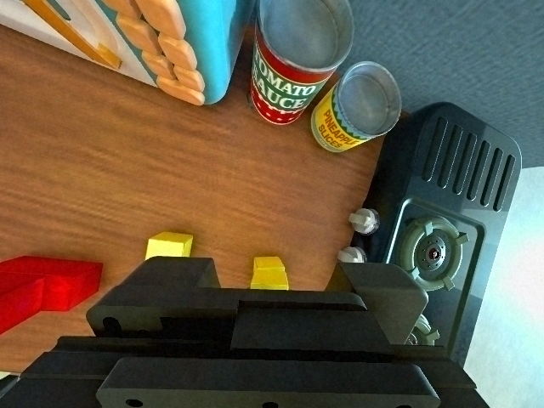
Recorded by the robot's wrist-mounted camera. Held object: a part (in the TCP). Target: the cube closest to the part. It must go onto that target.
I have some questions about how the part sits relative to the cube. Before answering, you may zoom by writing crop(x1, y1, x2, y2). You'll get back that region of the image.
crop(230, 210, 330, 310)
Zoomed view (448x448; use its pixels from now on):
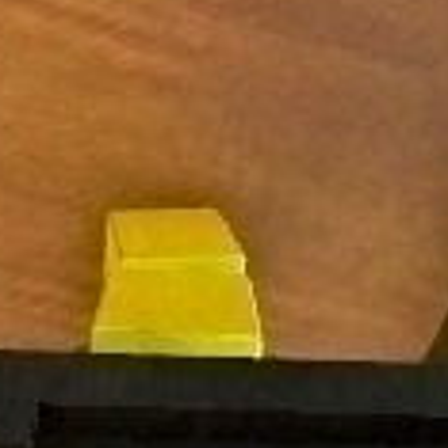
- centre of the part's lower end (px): (174, 338)
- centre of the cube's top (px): (181, 321)
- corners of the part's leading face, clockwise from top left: (105, 267), (249, 273), (243, 409), (99, 404)
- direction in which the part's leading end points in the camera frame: [-0.01, 0.04, 1.00]
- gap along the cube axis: 0.60 cm
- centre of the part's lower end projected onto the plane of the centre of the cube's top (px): (169, 324)
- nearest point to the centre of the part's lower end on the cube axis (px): (186, 335)
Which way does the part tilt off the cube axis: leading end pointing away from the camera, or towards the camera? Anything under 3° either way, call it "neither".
away
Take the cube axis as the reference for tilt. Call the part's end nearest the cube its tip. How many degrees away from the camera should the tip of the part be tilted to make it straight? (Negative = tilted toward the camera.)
-8°
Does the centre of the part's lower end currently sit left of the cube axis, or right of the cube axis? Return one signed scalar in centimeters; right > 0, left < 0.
-0.26
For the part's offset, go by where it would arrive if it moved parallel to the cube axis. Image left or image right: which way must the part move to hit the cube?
Image right
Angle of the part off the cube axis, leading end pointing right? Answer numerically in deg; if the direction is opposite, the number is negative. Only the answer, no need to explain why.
+9
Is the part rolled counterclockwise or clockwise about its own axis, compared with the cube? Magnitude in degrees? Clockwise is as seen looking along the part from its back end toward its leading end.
1° clockwise
